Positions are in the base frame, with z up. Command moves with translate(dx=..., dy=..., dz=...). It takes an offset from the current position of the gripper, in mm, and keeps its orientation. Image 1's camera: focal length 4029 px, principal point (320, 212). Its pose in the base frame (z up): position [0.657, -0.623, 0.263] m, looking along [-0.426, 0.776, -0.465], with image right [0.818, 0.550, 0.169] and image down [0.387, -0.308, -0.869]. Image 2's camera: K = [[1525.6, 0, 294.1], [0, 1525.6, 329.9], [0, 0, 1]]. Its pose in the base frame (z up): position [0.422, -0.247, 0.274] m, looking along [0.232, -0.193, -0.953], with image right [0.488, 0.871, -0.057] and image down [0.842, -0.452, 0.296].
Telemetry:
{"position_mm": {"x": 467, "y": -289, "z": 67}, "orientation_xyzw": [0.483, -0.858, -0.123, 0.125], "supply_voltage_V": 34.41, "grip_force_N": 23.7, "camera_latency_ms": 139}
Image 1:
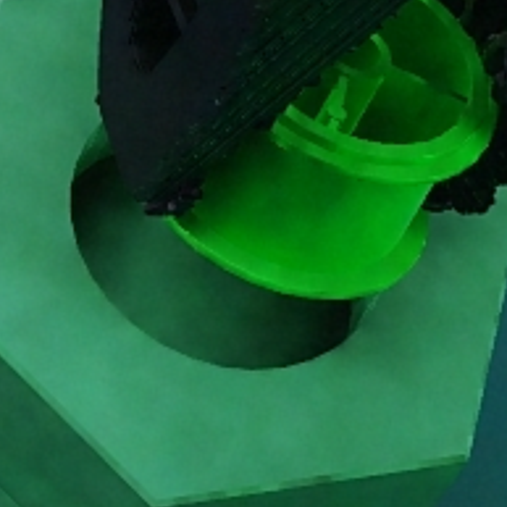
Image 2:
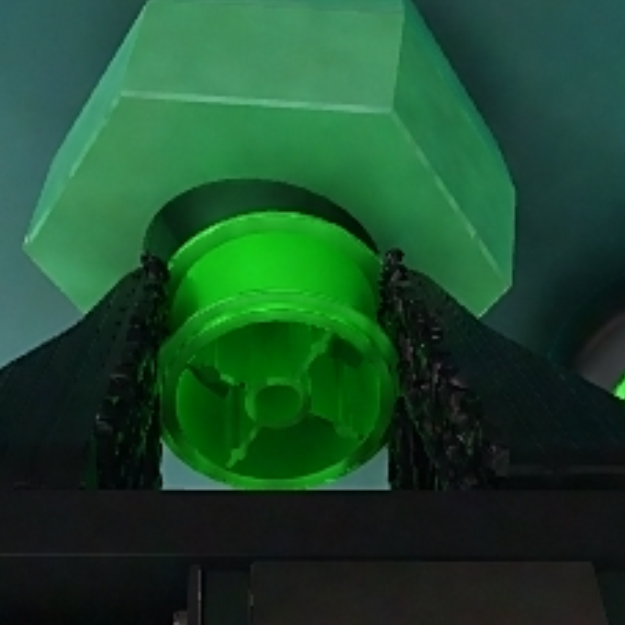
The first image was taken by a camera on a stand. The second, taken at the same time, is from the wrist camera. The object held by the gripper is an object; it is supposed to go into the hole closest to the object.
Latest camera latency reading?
139 ms

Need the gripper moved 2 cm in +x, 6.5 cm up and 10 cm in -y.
translate(dx=20, dy=-100, dz=65)
